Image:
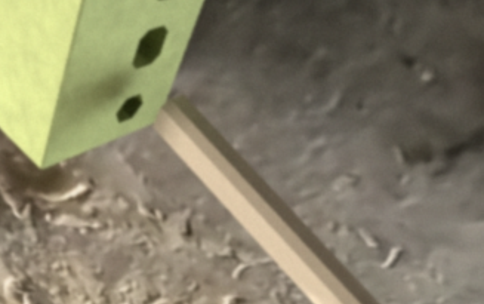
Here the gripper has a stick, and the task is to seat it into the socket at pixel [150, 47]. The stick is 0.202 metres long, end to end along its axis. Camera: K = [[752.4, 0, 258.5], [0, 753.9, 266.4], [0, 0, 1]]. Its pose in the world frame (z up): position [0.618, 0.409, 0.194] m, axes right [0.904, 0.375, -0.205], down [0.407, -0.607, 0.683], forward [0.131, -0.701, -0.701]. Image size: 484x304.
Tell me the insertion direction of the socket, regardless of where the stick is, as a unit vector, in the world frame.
[-0.89, 0.00, -0.46]

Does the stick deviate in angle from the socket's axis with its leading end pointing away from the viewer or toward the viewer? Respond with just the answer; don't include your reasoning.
Away

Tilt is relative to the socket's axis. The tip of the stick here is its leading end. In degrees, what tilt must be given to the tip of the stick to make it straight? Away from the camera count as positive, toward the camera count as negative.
-2.4°

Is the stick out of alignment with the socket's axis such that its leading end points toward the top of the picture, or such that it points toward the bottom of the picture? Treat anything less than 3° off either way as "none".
Up

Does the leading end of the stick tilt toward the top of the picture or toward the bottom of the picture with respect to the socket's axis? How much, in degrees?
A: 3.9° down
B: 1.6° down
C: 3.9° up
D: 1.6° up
C

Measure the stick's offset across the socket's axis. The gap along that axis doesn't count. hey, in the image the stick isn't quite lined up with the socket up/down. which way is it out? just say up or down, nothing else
down

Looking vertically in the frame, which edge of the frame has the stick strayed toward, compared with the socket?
The bottom edge

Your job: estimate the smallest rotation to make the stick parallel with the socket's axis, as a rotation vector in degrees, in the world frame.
[-1, 4, 1]

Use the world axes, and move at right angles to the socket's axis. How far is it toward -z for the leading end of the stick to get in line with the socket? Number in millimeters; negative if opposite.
2.3

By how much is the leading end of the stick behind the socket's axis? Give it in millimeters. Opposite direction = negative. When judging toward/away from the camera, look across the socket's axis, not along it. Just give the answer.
3.5

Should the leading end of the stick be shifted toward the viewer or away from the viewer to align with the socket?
Toward

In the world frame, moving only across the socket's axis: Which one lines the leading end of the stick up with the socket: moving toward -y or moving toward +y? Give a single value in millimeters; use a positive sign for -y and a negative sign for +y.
-8.5

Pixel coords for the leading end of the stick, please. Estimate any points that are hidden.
(169, 112)

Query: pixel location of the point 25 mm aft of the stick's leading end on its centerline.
(237, 185)

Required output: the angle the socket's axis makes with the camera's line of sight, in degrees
61.2

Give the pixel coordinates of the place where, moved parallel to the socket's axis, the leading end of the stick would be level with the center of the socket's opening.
(133, 78)

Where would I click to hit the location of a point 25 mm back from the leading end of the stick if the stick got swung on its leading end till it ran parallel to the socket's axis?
(243, 181)
